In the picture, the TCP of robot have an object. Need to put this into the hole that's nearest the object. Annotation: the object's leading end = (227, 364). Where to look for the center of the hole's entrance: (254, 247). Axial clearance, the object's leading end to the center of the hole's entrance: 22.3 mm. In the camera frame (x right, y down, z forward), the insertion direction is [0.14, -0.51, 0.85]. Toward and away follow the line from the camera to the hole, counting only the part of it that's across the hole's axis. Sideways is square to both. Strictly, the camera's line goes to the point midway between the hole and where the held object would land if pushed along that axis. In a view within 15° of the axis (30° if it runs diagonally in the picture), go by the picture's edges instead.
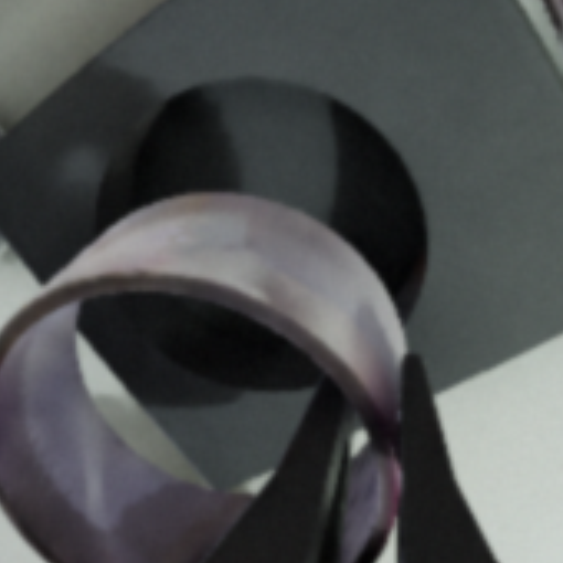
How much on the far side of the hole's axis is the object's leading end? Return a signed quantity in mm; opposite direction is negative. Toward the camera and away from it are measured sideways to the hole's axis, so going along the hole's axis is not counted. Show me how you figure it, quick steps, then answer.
Leading end at (227, 364), hole at (254, 247)
Gap along the axis ≈ 22.3 mm
Pushed straight in, it lands at (248, 318)
Its miss has a component of 67.0 px farther from the camera
Scale that way ≈ 3.67 px/mm
Offset = 67.0 / 3.67 = 18.3 mm
So: 18.3
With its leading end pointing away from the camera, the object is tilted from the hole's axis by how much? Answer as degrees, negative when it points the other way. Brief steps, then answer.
If it were straight, the object would be seen about 34° from end-on
It's seen about 32° from end-on
Its back end leans 34 - 32 = 2° closer to the camera, so its leading end points farther from the camera
So: 2
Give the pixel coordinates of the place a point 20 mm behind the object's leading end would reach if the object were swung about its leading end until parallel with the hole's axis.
(204, 414)
